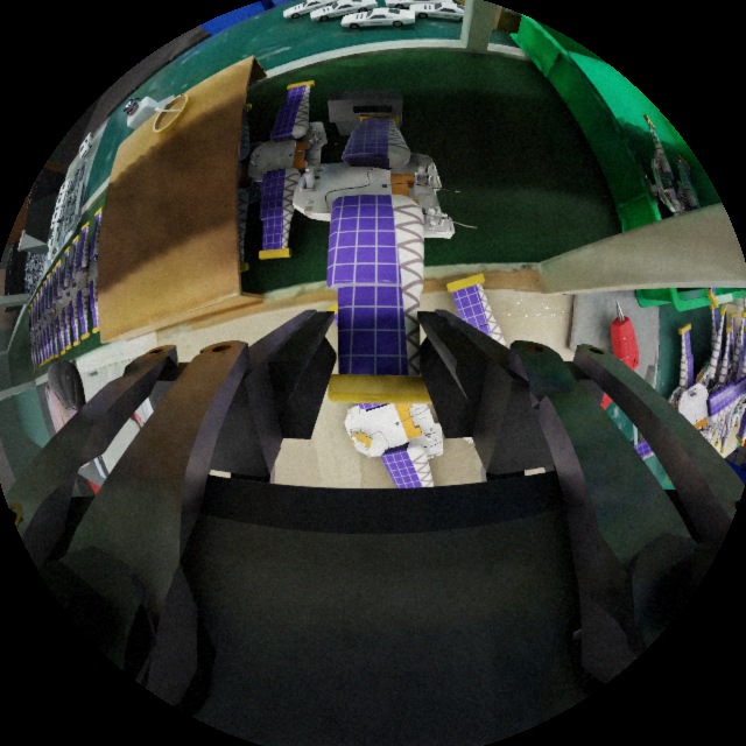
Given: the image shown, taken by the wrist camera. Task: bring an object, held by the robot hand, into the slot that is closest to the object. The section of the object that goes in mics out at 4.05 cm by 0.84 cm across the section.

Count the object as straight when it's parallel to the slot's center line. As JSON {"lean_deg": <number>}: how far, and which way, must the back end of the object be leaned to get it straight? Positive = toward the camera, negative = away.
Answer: {"lean_deg": -8}
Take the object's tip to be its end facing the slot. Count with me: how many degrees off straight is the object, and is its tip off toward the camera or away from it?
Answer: 8 degrees, away from the camera.
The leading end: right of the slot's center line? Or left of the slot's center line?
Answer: Right
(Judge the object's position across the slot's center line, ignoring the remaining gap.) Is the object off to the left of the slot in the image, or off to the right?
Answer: It's off to the right.
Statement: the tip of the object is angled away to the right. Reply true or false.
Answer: true
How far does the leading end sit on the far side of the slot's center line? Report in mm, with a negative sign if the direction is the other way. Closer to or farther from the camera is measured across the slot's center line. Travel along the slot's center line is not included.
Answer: 7.0
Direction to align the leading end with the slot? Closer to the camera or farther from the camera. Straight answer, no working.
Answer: Closer
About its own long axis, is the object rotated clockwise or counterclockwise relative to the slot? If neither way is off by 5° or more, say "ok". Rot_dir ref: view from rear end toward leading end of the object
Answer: ok
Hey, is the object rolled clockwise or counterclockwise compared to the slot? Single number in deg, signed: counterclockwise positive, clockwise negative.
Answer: -1
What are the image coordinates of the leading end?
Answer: (379, 117)
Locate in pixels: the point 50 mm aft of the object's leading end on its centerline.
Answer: (379, 131)
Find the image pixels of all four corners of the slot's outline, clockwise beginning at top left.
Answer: (353, 106), (392, 105), (391, 112), (353, 113)
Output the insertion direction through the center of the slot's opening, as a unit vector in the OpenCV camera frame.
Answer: [-0.07, -0.98, 0.19]
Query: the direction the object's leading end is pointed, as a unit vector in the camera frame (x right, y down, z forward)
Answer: [0.01, -0.95, 0.31]
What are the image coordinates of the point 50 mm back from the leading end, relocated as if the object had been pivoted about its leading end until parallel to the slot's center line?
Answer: (383, 136)
